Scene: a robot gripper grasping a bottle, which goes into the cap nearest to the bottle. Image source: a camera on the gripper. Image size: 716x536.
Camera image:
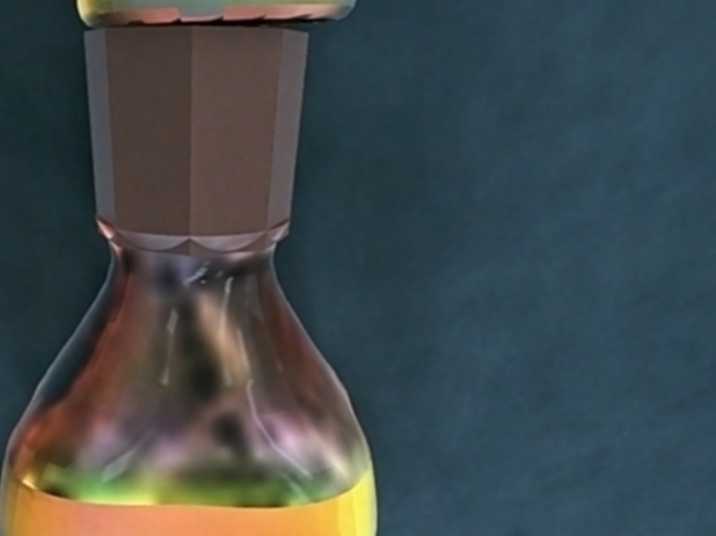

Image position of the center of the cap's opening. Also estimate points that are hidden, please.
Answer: (215, 24)

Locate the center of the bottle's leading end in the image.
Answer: (195, 32)

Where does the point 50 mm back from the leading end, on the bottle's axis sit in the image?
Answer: (190, 400)

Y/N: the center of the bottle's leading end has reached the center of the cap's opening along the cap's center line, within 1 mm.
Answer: Yes

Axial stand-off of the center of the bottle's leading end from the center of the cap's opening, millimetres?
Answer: 0.7 mm

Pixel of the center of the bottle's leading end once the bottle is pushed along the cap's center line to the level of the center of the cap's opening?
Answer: (195, 24)

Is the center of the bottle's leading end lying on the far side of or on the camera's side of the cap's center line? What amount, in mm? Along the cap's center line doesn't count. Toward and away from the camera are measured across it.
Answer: Can't tell exactly from this view: somewhere between 13.0 mm to the camera's side and 2.0 mm to the far side. A closer look or another angle would help.

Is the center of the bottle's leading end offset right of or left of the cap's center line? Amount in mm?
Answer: Left, 2.5 mm

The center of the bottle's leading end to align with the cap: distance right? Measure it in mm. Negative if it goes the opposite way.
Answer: 2.5

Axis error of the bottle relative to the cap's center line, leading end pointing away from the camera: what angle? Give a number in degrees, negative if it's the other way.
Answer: 1

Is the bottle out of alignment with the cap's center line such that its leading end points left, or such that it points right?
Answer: Right
